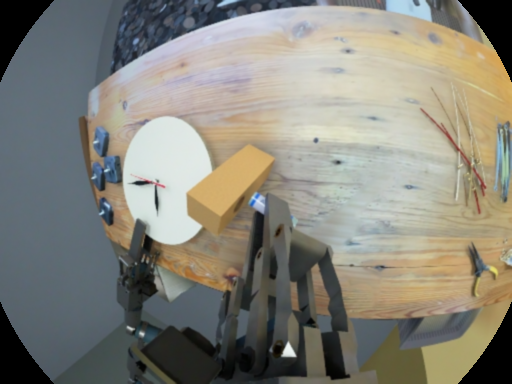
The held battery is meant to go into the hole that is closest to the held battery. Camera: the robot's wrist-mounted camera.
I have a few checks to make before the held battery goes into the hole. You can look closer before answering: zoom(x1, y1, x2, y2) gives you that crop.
zoom(180, 150, 280, 250)
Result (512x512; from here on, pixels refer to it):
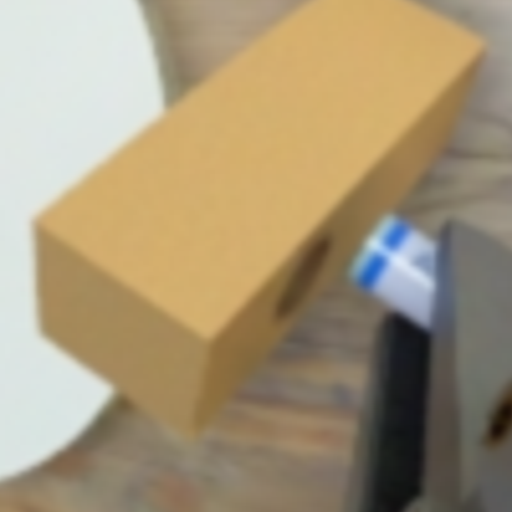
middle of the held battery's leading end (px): (367, 244)
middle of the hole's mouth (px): (303, 278)
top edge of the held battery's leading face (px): (388, 212)
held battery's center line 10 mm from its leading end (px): (412, 274)
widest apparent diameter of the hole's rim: 92 px
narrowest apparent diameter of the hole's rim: 20 px
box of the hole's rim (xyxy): [277, 239, 328, 317]
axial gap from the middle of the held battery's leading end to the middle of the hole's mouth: 0.0059 m
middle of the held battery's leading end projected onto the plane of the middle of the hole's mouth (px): (340, 227)
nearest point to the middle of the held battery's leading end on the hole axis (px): (330, 295)
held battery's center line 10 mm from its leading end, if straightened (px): (413, 272)
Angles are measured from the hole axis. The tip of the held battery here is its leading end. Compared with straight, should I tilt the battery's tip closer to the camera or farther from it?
Farther from the camera.
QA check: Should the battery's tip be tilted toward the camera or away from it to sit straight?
The tip should be tilted 6° away from the camera.
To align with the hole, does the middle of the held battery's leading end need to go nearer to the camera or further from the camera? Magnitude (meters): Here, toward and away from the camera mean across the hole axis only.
Hard to tell from this view: probably between 0.0170 m nearer and 0.0000 m. I'd look again from closer, or from another side.
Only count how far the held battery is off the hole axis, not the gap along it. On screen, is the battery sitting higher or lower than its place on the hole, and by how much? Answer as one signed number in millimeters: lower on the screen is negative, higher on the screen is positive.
+11.5 mm
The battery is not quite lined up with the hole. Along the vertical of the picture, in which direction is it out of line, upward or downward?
Upward
